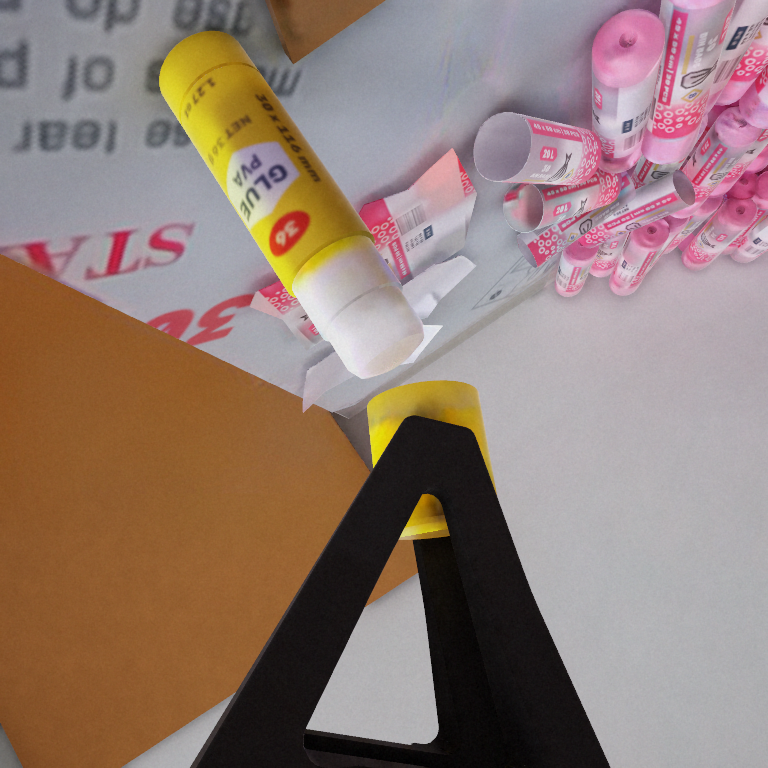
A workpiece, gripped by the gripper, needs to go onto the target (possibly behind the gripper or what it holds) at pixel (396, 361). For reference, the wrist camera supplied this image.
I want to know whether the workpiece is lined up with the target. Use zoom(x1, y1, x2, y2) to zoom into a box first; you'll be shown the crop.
zoom(320, 290, 630, 600)
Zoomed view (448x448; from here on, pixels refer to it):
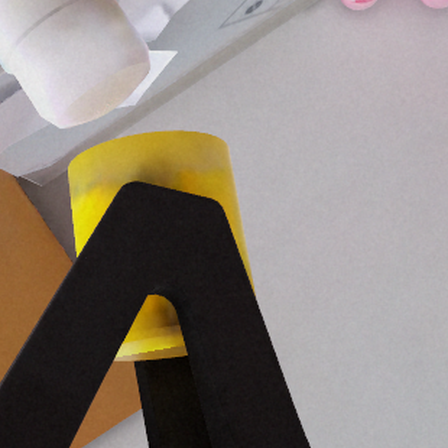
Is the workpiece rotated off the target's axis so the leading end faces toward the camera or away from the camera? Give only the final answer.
Away
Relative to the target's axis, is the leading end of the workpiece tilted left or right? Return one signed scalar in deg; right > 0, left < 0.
24
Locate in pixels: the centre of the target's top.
[109, 103]
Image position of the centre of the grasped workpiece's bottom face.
[148, 162]
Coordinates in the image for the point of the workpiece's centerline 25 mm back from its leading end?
[170, 319]
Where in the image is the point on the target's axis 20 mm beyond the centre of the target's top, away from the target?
[179, 206]
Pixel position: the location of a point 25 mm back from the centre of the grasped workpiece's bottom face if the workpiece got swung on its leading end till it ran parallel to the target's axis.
[238, 296]
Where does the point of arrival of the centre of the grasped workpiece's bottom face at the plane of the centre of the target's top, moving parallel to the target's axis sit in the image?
[109, 103]
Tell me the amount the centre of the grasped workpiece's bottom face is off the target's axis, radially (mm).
0.2 mm
